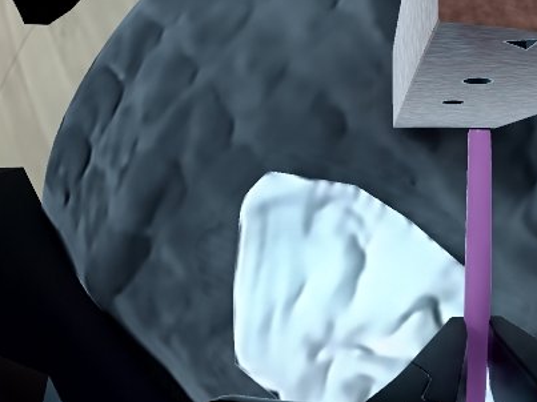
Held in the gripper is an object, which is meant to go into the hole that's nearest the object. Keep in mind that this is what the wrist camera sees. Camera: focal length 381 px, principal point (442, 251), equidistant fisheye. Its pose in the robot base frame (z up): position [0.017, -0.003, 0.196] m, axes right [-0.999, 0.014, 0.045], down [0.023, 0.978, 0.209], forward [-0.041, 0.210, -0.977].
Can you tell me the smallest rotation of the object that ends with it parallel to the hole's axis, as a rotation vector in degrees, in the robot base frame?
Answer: [6, 0, 0]
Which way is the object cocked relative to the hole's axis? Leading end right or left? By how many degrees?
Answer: right, 1 degree
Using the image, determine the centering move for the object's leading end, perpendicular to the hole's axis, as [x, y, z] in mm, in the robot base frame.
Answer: [-0.2, 0.0, -3.3]
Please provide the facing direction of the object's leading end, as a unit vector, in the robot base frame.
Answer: [0.00, -0.99, 0.11]
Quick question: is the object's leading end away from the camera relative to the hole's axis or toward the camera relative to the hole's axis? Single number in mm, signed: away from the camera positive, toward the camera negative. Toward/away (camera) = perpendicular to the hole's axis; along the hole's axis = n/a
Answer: -3.3
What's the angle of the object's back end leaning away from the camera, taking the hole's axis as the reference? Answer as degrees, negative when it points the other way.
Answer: 6
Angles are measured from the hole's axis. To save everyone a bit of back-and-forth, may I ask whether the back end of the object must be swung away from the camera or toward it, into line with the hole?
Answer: Toward
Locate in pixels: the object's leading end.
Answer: (479, 129)
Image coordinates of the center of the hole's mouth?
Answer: (477, 81)
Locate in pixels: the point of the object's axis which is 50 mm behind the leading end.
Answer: (476, 318)
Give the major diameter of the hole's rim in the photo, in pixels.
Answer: 29 px
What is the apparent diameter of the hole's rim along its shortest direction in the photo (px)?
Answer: 6 px
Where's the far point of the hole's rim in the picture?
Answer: (477, 84)
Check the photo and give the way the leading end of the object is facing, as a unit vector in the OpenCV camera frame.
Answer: [-0.01, -0.95, -0.31]
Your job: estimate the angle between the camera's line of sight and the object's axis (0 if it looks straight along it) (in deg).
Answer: 90 degrees
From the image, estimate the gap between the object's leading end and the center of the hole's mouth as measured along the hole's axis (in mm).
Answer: 12.9 mm
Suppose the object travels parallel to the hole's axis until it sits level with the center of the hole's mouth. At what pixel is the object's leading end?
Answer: (478, 78)
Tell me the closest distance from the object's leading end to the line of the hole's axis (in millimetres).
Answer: 3.3 mm
